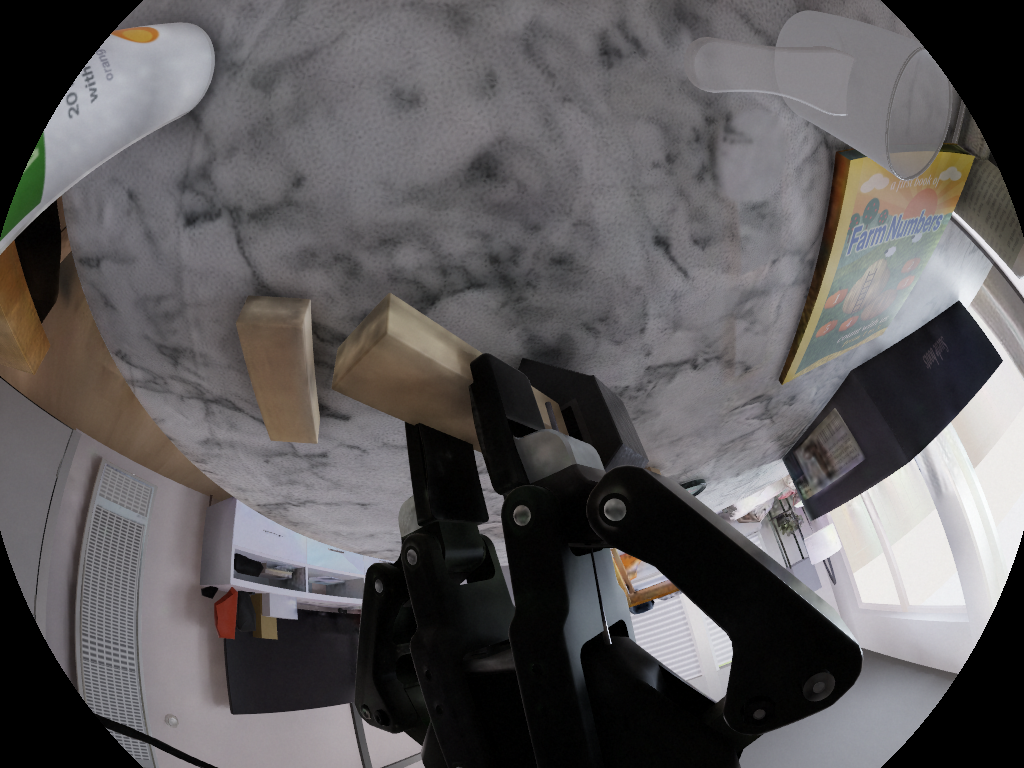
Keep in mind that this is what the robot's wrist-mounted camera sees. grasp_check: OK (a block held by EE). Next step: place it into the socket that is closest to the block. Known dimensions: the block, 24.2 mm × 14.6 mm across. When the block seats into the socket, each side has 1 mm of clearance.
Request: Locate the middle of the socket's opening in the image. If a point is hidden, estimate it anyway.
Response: (548, 440)
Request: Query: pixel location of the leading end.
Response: (537, 435)
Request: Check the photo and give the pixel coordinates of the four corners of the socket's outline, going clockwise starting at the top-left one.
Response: (516, 438), (570, 405), (584, 443), (525, 475)
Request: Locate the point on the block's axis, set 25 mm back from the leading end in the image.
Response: (492, 412)
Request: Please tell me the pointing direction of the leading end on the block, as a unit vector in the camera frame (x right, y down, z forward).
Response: [0.62, 0.39, 0.68]
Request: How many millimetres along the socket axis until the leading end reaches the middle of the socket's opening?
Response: 3.5 mm
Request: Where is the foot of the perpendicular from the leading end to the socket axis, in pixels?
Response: (543, 438)
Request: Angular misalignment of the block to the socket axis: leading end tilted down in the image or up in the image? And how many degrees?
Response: 1° down
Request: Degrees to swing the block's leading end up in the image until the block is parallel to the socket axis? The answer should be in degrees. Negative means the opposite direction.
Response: 1
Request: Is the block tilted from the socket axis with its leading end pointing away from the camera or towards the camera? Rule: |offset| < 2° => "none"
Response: none
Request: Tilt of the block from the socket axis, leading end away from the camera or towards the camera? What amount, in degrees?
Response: 1° towards
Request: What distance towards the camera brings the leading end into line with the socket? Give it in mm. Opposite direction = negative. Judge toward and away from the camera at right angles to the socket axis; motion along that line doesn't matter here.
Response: 3.0
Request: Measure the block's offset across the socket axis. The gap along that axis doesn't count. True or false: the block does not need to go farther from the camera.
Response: True
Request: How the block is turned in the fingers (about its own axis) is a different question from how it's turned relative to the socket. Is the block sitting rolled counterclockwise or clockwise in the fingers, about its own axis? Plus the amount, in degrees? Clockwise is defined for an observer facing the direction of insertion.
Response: 1° counterclockwise
